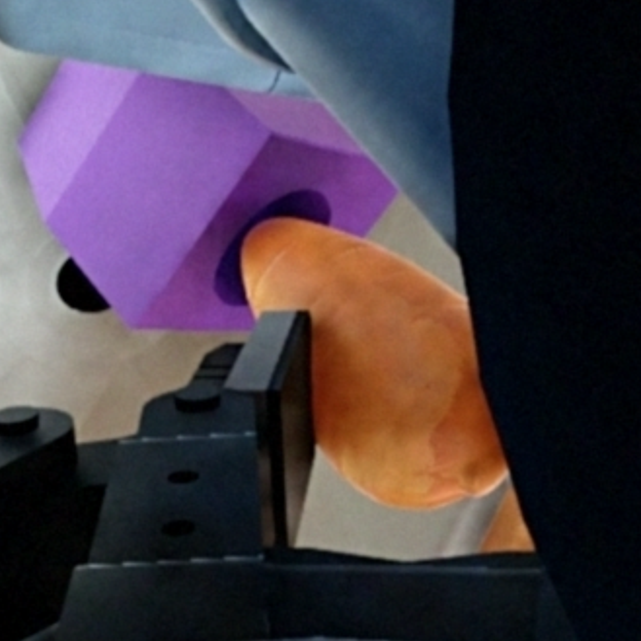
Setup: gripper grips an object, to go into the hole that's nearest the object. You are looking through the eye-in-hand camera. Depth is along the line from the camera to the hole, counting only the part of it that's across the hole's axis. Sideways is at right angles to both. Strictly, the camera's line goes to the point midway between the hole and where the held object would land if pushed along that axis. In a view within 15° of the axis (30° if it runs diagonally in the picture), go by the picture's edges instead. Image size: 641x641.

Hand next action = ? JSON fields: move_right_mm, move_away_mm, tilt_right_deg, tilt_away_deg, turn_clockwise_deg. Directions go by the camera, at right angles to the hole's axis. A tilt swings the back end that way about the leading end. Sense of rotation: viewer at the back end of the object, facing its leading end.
{"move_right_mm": -0.4, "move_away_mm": 11.2, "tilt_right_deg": 0, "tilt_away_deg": 8, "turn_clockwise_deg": 0}

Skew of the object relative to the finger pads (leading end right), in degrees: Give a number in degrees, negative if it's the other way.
-37.3

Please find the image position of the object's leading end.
(260, 231)

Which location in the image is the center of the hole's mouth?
(274, 249)

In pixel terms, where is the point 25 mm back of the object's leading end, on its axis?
(348, 324)

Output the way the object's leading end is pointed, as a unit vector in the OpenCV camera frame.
[-0.53, -0.59, 0.61]

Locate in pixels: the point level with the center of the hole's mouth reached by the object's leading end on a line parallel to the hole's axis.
(254, 224)

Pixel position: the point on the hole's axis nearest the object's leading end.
(280, 255)
